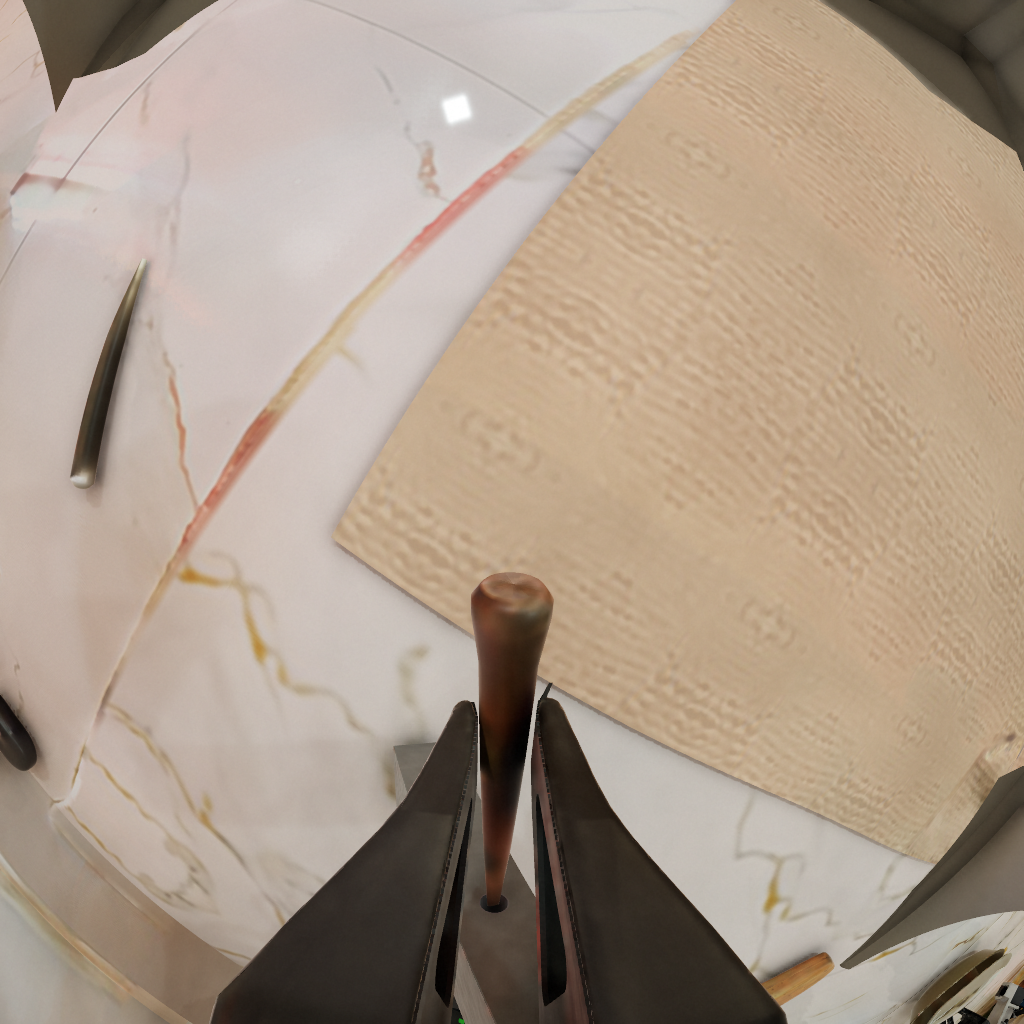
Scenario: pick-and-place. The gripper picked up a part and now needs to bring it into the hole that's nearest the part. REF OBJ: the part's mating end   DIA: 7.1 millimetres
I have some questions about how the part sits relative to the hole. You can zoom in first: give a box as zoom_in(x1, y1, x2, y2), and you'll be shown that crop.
zoom_in(410, 820, 550, 960)
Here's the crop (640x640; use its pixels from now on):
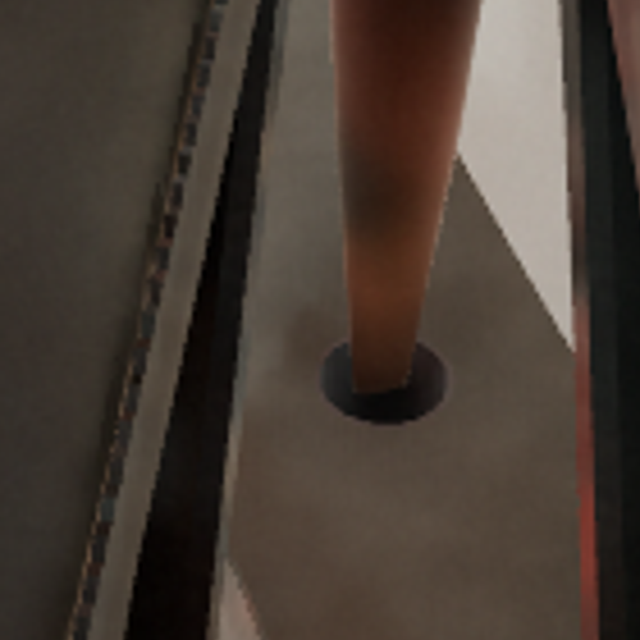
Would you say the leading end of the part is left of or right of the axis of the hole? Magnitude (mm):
Left, 0.2 mm
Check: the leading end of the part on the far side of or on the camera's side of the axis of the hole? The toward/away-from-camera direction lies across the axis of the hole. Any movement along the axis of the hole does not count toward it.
Camera's side
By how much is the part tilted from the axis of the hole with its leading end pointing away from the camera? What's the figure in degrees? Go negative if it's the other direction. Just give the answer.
12
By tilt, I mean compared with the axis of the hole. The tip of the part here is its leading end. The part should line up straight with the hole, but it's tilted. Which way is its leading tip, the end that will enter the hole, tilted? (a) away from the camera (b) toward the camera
a
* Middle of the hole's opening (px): [383, 378]
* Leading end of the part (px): [380, 388]
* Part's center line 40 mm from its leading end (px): [404, 70]
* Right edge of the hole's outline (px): [448, 382]
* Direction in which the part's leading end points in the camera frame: [-0.06, 0.95, 0.30]
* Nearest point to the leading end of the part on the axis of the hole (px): [384, 366]
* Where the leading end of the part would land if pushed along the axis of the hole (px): [379, 401]
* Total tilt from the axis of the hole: 12°
